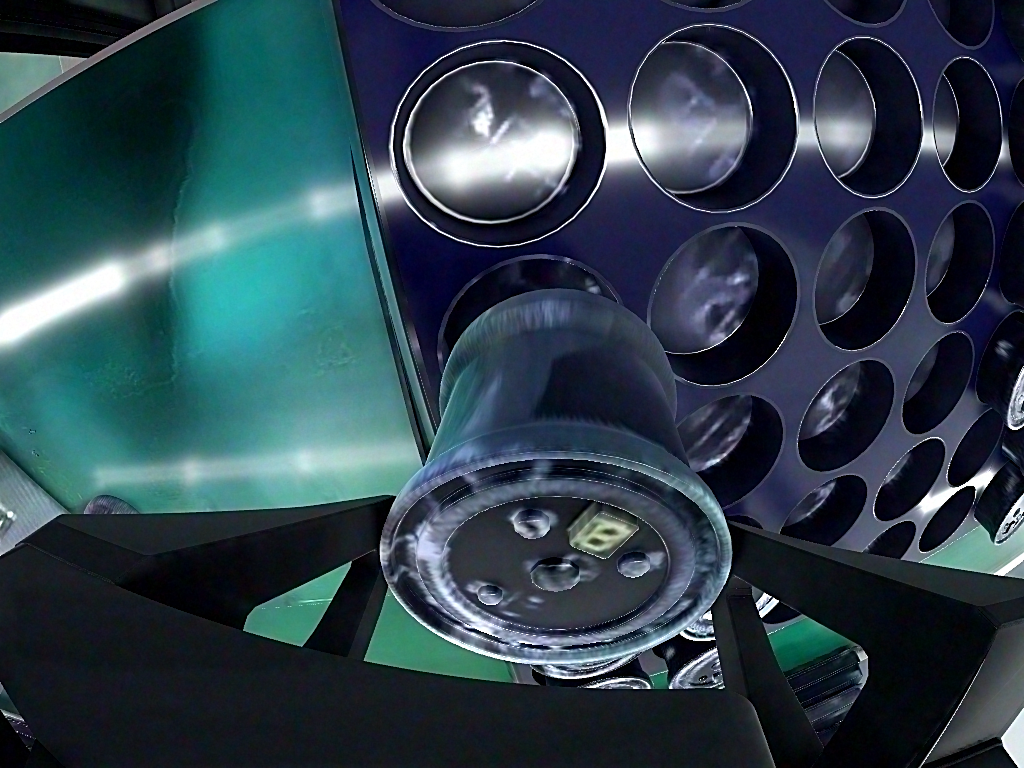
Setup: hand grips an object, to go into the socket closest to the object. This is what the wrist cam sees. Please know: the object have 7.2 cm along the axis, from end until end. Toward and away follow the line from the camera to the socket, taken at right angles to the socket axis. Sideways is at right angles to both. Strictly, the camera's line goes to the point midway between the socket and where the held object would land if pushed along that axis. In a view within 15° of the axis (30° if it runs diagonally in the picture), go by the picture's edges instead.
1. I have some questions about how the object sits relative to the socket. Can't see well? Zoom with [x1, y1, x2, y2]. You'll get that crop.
[280, 70, 910, 700]
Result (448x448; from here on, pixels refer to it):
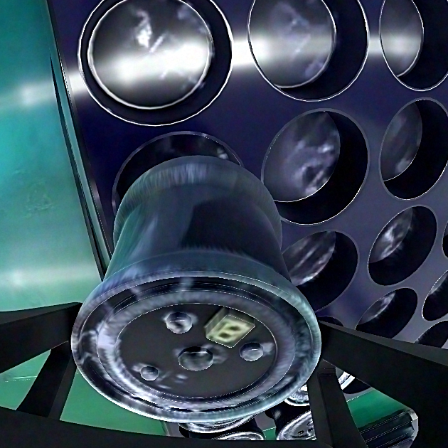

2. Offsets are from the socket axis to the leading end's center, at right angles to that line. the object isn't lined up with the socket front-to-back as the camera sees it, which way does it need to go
back, away from the camera

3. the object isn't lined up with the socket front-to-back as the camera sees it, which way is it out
forward, toward the camera

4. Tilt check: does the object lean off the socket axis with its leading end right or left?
Right

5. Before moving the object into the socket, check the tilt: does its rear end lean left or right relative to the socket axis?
Left

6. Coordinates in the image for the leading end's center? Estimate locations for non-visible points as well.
(197, 230)

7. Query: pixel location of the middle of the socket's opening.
(182, 197)

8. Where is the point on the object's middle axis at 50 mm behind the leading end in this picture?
(196, 312)

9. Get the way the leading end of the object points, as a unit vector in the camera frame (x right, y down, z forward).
[0.08, -0.52, 0.85]

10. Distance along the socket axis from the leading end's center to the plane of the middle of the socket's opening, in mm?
45 mm

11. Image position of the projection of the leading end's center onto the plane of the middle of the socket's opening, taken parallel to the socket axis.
(181, 191)

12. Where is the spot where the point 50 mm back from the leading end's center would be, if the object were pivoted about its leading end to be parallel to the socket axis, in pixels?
(227, 303)
